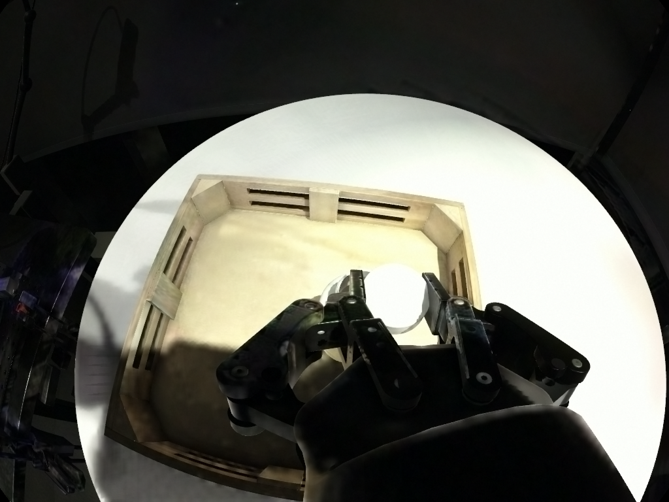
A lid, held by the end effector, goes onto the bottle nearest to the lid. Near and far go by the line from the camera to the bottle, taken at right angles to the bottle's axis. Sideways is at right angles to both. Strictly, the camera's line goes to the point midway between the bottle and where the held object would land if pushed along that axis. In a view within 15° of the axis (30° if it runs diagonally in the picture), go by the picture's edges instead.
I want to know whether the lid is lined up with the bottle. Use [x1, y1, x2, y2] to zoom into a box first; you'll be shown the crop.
[300, 230, 470, 400]
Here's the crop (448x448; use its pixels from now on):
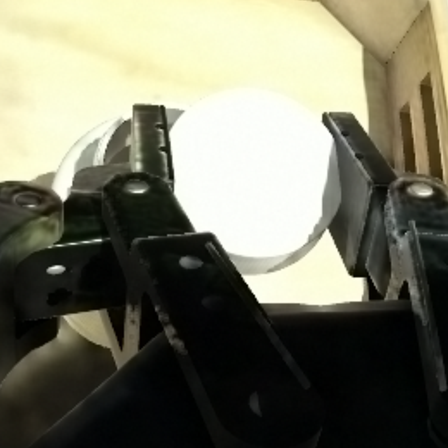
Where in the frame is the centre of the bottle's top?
(171, 166)
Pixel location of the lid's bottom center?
(245, 189)
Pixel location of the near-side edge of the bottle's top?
(138, 230)
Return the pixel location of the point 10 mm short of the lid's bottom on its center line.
(253, 170)
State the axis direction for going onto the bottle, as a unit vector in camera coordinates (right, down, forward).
[-0.05, 0.53, 0.84]
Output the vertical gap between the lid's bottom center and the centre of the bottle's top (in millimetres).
6.8
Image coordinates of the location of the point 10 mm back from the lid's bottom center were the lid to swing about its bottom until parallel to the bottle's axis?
(256, 171)
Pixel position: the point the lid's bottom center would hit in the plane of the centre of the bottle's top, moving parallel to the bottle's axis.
(238, 200)
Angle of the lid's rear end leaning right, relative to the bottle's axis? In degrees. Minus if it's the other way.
-3
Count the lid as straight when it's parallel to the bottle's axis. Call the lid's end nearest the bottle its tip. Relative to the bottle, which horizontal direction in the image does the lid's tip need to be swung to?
Left
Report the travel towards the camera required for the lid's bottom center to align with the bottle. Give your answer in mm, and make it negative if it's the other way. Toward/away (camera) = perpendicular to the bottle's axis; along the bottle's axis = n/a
-0.6
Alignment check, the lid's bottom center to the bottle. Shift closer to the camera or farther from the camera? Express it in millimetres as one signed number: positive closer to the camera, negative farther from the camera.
-0.6
